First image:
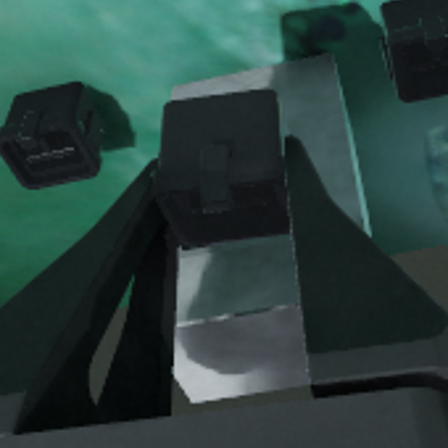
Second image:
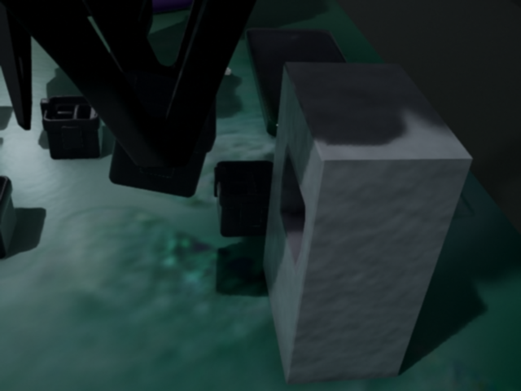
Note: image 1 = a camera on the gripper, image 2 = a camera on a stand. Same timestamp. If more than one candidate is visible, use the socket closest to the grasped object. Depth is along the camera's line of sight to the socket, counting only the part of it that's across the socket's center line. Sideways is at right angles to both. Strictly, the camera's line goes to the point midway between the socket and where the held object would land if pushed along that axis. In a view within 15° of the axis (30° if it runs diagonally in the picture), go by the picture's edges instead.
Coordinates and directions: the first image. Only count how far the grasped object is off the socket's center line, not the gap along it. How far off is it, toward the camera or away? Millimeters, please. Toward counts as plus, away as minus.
+21 mm
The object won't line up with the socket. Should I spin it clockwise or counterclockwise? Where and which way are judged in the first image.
Spin it 2° counterclockwise.
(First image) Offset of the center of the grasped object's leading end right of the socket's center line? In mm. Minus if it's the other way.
+3
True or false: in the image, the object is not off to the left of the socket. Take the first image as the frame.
True
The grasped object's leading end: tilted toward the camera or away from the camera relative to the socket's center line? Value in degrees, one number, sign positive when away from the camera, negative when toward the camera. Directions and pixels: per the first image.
+13
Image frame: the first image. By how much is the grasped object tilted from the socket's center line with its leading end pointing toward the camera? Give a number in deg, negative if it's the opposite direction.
-13
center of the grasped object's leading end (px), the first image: (241, 196)
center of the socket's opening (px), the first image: (233, 206)
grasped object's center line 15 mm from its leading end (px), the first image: (228, 167)
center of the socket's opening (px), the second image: (292, 208)
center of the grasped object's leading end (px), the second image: (208, 142)
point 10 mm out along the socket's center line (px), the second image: (261, 209)
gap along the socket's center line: 27 mm
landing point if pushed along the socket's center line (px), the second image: (293, 142)
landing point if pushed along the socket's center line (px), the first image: (266, 257)
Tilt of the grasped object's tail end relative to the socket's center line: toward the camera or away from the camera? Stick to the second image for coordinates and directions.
toward
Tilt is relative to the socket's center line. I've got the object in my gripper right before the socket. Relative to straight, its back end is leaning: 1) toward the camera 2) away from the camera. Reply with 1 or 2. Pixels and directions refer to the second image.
1
